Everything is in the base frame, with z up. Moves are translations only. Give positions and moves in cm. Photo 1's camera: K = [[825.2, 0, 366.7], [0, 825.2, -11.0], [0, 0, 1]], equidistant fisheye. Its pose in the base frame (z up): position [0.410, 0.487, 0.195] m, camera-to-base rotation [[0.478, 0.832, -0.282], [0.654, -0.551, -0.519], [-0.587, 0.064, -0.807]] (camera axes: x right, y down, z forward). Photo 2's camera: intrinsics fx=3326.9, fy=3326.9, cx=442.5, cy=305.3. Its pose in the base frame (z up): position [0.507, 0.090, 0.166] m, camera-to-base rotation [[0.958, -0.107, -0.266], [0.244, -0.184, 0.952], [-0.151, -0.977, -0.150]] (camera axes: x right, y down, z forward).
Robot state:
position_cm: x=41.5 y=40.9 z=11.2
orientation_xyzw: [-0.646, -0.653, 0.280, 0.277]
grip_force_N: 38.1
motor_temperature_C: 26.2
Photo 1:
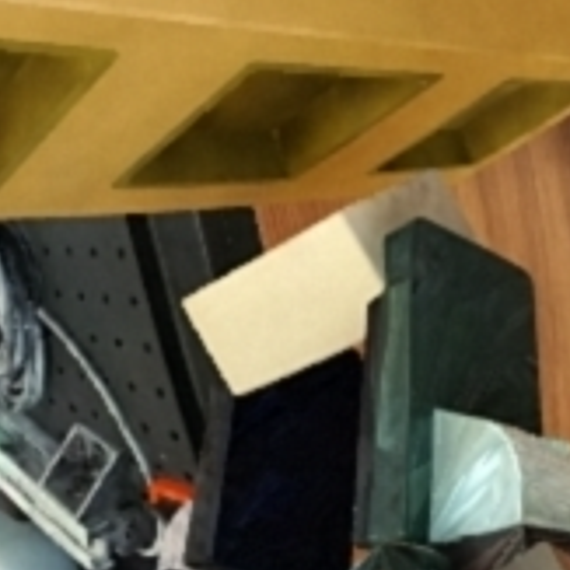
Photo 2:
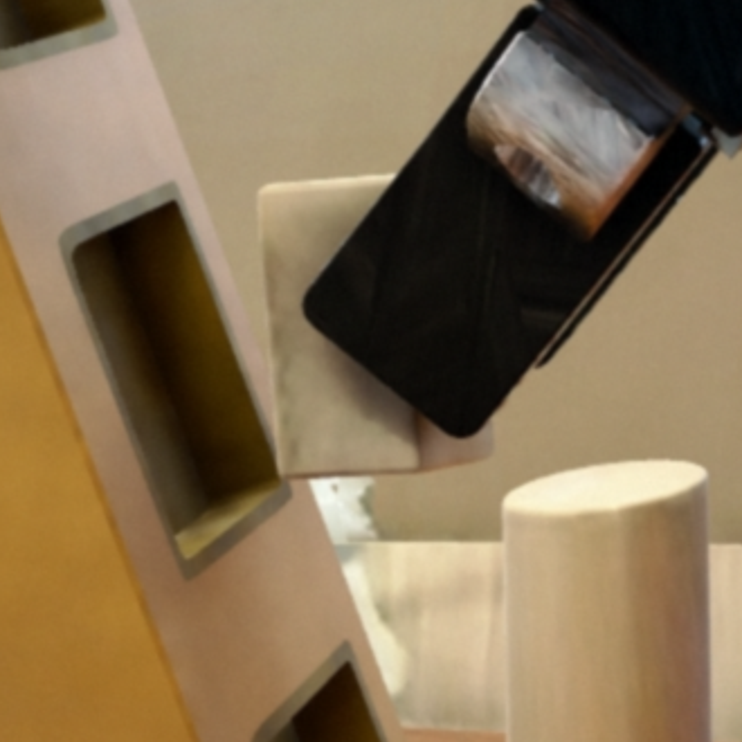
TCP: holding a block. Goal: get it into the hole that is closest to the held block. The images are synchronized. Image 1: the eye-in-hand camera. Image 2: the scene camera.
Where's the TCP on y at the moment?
40.9 cm
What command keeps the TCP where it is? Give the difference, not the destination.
x=0.0 y=0.0 z=0.0
